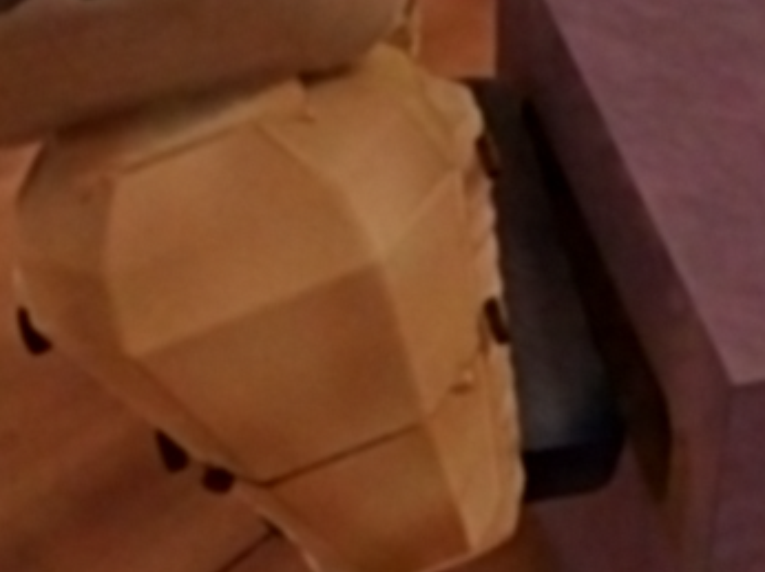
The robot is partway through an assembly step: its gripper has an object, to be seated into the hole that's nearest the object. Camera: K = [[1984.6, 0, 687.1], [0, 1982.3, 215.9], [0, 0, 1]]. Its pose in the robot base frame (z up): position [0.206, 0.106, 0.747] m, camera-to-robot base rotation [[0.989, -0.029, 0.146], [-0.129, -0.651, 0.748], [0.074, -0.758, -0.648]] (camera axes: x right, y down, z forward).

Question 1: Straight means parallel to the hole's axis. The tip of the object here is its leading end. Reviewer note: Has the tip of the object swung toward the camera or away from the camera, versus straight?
The tip has swung 3° away from the camera.

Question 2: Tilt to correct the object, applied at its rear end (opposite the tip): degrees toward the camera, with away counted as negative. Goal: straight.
-3°

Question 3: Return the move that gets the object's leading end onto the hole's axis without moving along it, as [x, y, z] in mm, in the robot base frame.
[0.8, -3.9, -1.1]

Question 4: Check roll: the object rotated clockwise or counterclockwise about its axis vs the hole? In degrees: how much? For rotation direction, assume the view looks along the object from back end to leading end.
Clockwise, 11°

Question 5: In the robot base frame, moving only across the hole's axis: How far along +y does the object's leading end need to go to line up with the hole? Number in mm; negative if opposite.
-3.9

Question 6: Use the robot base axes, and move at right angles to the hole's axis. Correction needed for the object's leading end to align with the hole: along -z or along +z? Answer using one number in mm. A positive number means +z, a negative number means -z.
-1.1

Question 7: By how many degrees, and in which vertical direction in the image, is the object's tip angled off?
3° down

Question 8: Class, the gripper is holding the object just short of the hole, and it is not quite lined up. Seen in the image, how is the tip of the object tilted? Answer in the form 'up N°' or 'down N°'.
down 3°
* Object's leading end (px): (562,270)
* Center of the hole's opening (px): (588,287)
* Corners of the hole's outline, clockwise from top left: (522,82), (674,418), (664,522), (519,183)
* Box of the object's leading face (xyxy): [501, 74, 635, 488]
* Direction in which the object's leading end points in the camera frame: [0.93, -0.10, 0.34]
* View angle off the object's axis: 74°
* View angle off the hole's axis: 76°
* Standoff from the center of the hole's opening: 3.3 mm
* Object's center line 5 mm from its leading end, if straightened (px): (534,275)
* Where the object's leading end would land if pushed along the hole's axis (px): (582,267)
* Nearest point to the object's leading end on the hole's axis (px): (569,290)
